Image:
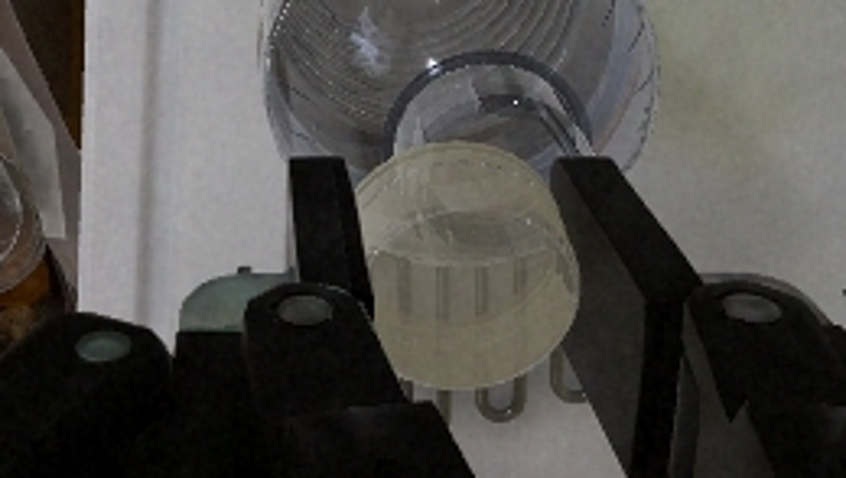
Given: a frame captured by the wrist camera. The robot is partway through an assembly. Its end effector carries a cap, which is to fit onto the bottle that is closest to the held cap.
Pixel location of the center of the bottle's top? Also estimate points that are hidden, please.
(498, 182)

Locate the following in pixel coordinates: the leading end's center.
(448, 238)

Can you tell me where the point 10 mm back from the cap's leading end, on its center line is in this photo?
(461, 286)

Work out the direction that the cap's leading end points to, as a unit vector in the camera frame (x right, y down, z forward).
[0.00, -0.41, 0.91]

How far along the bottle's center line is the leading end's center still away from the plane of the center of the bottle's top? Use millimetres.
7.5 mm

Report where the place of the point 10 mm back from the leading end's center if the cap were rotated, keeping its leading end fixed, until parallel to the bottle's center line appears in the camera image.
(458, 275)

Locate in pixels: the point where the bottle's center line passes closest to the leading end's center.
(507, 206)

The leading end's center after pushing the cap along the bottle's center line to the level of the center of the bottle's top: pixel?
(441, 213)

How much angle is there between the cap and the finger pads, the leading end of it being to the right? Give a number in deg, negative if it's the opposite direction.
0

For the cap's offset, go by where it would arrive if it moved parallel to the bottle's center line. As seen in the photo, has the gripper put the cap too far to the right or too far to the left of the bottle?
It has put it too far to the left.

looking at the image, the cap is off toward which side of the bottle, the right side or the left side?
the left side

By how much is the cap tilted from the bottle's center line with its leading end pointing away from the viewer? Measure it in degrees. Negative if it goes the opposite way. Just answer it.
-9

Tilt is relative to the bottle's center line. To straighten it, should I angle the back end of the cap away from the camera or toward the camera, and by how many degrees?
Toward the camera, 9 degrees

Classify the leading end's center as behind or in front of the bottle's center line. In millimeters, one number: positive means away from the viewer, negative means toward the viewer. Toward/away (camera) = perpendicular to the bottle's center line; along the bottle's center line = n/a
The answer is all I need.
1.9

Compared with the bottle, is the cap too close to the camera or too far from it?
Too far

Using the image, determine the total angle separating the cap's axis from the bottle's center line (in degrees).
9°
